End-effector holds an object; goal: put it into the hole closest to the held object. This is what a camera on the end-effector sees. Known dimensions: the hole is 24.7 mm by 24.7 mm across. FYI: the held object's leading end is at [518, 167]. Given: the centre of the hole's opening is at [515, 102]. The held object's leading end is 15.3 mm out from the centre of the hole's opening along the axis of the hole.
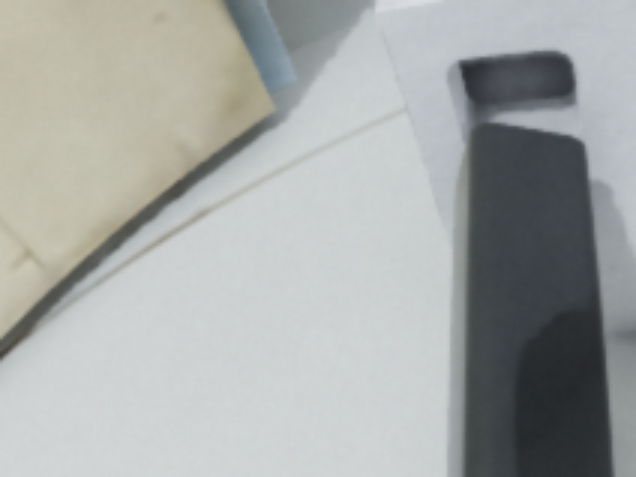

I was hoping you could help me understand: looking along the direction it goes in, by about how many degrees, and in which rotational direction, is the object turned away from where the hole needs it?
21.3° clockwise
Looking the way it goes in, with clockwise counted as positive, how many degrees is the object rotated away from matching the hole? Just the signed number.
+21.3
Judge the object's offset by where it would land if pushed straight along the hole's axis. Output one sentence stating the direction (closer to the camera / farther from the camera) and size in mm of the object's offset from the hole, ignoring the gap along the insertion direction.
The object is 6.4 mm farther from the camera.
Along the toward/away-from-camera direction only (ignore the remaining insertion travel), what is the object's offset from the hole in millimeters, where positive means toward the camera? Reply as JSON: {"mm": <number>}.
{"mm": -6.4}
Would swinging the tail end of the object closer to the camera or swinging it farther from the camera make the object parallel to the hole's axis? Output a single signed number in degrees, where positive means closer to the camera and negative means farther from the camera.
4.1
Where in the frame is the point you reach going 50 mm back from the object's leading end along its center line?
[524, 367]
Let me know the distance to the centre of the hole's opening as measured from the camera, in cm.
17.4 cm
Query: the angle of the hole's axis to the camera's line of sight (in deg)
32.5°
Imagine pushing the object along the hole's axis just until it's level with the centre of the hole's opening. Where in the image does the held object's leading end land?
[518, 126]
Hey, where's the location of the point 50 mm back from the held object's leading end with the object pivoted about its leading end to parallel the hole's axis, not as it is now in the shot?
[518, 354]
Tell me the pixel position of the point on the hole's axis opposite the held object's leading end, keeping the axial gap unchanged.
[515, 142]
